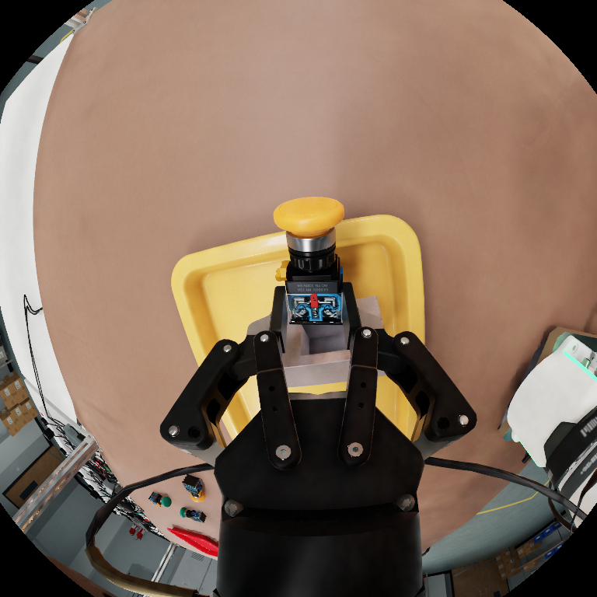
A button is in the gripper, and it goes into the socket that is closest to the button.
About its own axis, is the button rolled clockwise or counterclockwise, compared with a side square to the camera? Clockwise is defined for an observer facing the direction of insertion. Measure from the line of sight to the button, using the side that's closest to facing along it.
Clockwise
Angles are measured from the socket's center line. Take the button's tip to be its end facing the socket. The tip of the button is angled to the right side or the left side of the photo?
It is angled to the left side.
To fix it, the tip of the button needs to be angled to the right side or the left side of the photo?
It needs to be angled to the right side.
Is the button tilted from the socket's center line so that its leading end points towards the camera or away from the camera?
Towards
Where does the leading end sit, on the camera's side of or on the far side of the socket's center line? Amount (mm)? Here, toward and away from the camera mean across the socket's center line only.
Far side, 3 mm
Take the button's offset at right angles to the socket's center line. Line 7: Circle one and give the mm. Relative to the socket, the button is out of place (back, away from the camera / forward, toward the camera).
Back, away from the camera, 3 mm
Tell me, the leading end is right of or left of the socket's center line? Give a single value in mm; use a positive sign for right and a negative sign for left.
3
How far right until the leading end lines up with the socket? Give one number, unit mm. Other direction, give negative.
-3
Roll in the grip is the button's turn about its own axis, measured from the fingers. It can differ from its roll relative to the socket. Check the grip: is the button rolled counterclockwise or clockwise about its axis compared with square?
Clockwise
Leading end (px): (317, 310)
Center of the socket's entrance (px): (323, 335)
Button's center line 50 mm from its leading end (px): (312, 248)
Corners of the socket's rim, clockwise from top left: (300, 323), (345, 315), (349, 349), (300, 355)
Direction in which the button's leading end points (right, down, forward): [0.11, 0.76, 0.64]
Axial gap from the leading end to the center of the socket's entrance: 30 mm
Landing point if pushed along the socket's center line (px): (325, 331)
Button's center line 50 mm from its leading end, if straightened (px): (296, 260)
